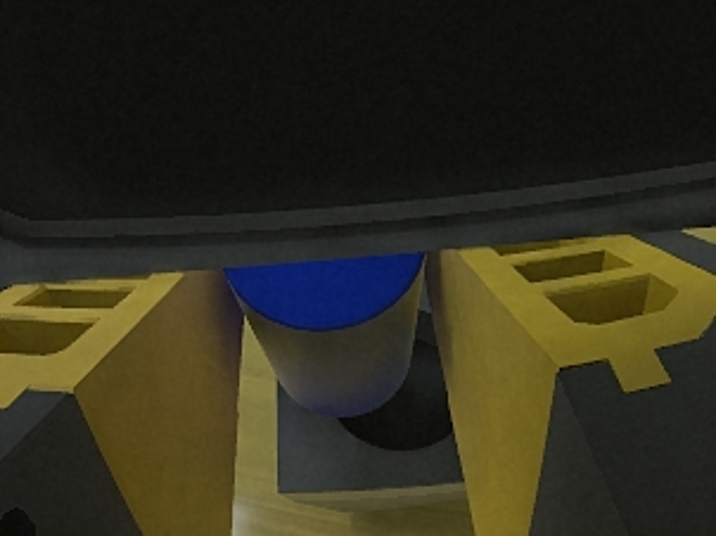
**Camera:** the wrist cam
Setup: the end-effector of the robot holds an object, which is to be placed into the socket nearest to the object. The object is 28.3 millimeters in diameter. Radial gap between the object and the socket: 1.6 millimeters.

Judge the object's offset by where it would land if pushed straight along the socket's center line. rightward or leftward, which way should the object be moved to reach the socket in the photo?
rightward
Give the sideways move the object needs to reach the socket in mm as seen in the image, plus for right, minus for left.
+12.2 mm
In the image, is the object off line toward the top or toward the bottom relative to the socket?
Toward the top
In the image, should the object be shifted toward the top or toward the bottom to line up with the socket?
Toward the bottom
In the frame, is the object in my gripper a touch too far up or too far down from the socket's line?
up
